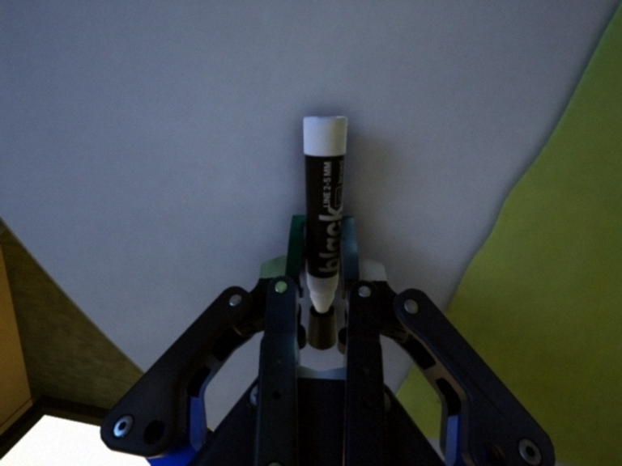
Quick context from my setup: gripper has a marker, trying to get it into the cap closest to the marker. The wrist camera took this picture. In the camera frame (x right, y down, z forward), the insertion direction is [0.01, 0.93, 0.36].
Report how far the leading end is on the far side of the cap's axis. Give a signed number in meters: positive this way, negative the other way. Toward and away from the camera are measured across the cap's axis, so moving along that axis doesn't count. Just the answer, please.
-0.0016
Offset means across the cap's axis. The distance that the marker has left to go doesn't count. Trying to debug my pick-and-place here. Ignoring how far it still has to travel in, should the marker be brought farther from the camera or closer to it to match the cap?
Farther
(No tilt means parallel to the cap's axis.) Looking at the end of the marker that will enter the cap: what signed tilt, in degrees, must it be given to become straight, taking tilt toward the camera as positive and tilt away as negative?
4°
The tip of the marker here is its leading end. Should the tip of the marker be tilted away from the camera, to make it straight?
No
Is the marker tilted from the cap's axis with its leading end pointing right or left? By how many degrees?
0°
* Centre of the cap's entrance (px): (322, 310)
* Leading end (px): (321, 308)
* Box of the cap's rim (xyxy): [310, 303, 333, 318]
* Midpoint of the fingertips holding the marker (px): (323, 229)
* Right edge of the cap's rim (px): (333, 310)
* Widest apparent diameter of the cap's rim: 23 px
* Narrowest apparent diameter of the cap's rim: 15 px
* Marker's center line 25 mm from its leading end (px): (322, 274)
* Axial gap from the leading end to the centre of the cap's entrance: 0.0027 m
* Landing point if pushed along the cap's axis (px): (321, 311)
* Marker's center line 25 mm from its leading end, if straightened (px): (322, 272)
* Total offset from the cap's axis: 0.0016 m
